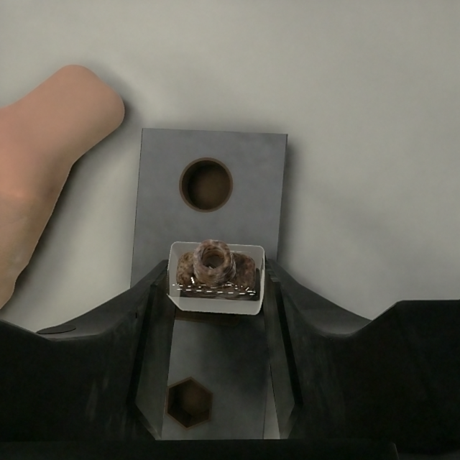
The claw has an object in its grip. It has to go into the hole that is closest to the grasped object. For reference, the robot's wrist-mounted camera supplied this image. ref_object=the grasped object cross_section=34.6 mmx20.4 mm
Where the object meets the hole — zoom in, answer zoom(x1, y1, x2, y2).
zoom(100, 180, 340, 420)
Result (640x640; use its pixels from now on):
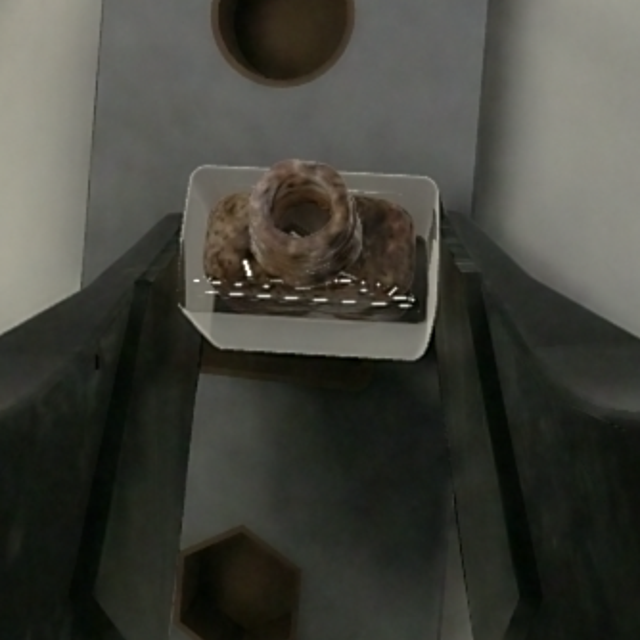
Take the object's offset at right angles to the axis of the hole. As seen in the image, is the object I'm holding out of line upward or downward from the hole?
upward
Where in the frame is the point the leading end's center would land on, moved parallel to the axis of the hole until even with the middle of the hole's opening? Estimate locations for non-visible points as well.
(329, 285)
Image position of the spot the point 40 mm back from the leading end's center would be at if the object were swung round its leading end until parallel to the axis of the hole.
(266, 348)
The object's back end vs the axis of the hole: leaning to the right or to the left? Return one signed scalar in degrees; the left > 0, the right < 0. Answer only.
-5.5
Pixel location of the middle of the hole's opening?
(259, 306)
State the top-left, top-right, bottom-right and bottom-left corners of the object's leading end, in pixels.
(224, 228), (429, 239), (425, 362), (209, 349)
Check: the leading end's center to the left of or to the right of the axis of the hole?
Right
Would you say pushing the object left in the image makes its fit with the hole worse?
No
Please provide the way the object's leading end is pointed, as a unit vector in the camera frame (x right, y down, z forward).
[0.03, 0.38, 0.92]
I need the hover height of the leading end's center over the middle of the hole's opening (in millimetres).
8 mm
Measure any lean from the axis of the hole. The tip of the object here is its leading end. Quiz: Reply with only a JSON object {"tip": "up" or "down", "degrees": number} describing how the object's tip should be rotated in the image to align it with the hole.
{"tip": "up", "degrees": 22.5}
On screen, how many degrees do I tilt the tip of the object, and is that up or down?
22.5°, up
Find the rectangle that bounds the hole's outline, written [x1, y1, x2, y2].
[151, 230, 370, 384]
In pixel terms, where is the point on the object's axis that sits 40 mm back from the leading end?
(303, 218)
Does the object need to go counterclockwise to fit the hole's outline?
No
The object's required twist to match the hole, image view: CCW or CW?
CW
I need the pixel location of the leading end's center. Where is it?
(321, 293)
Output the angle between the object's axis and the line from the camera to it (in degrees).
13.5 degrees
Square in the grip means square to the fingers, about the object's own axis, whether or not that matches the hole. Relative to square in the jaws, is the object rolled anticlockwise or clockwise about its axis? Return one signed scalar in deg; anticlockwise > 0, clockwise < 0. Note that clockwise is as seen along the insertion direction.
-4.9
